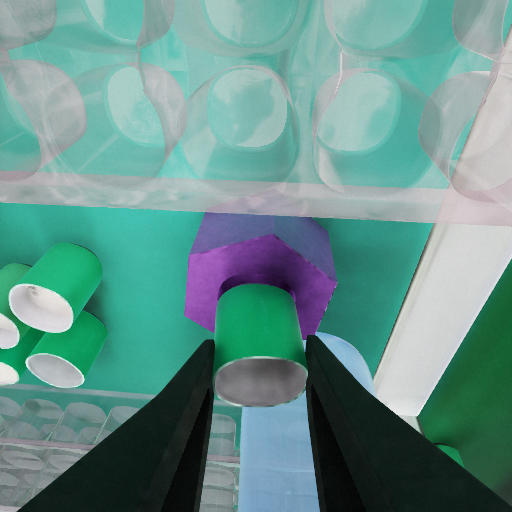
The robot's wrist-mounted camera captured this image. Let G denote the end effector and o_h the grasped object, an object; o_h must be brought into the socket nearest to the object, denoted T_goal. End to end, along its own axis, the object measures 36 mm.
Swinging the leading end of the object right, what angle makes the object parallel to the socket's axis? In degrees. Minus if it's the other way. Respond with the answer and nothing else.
7.0
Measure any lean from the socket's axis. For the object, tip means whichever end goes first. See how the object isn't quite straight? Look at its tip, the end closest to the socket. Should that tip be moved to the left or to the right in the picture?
Right
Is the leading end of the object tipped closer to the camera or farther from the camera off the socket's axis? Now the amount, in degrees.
closer, 0.4°
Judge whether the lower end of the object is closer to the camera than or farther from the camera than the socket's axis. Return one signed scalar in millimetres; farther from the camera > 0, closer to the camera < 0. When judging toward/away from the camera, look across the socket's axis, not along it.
-2
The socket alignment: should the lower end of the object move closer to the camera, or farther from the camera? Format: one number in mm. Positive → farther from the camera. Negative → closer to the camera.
2
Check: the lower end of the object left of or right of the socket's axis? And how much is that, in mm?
0 mm
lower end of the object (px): x=255, y=303
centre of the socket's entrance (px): x=256, y=301
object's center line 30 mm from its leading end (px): x=259, y=369
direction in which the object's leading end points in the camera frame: [-0.05, -0.61, 0.79]
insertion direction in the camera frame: [0.07, -0.60, 0.80]
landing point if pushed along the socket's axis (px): x=255, y=298
